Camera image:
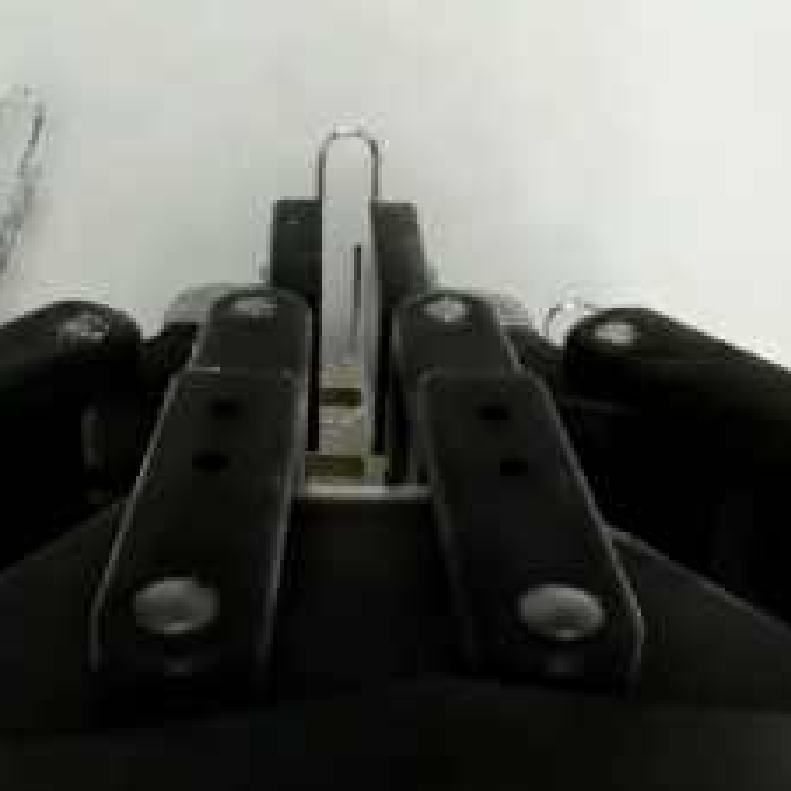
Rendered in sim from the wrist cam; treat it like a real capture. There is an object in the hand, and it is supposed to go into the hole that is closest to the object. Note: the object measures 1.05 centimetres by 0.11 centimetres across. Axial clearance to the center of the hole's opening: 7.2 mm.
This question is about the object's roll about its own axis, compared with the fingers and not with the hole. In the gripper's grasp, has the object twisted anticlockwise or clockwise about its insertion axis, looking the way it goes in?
Anticlockwise
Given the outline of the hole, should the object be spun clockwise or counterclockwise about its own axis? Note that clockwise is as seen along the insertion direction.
Clockwise
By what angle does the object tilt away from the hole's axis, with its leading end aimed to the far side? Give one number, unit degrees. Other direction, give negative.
-6
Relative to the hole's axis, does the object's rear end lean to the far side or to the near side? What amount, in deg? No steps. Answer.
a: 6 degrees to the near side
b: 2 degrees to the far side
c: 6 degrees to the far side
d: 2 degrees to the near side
c
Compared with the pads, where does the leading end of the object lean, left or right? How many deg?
0 degrees
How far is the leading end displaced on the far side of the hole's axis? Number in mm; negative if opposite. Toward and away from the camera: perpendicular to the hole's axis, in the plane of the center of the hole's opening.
0.7
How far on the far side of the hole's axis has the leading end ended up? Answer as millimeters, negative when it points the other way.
0.7
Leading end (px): (337, 428)
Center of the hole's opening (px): (319, 465)
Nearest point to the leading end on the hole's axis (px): (323, 429)
